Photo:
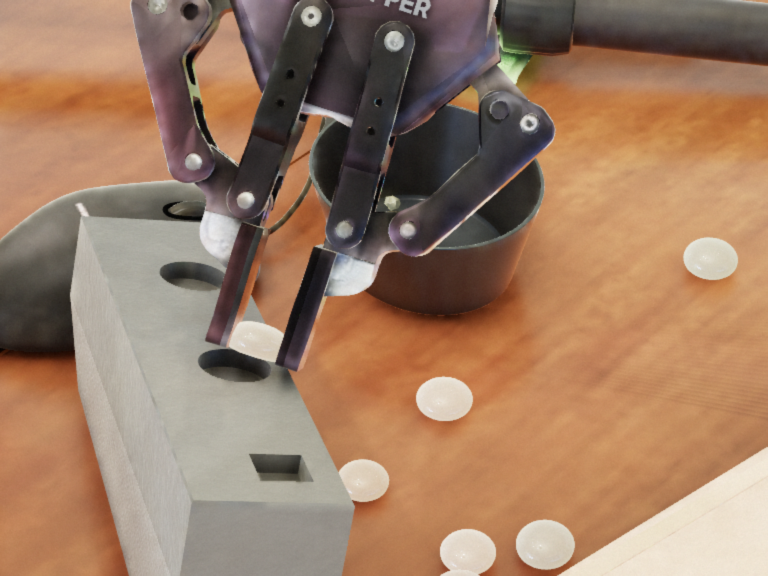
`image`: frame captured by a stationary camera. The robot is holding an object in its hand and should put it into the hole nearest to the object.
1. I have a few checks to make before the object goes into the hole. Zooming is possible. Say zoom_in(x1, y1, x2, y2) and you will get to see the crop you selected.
zoom_in(130, 280, 340, 490)
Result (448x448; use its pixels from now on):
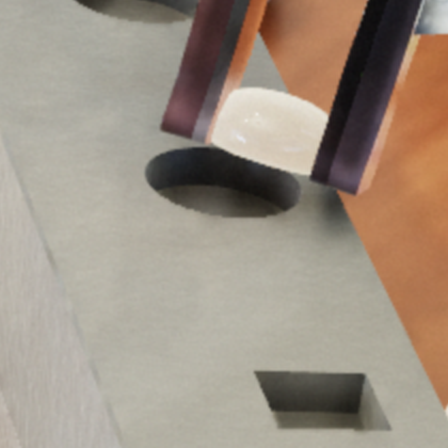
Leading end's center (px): [265, 162]
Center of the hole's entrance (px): [223, 182]
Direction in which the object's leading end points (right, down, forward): [-0.30, 0.95, 0.03]
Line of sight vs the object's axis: 86°
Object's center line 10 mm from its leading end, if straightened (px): [275, 99]
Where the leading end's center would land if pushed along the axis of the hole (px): [259, 196]

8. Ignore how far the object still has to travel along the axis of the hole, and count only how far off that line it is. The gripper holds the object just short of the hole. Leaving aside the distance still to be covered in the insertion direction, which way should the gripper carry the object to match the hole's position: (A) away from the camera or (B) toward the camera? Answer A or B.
A

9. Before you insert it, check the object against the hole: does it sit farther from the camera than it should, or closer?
Closer

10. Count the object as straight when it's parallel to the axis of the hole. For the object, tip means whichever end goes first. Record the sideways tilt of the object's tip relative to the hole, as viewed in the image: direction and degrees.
Left, 8°

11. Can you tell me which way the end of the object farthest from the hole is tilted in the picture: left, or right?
Right

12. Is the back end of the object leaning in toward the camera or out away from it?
away
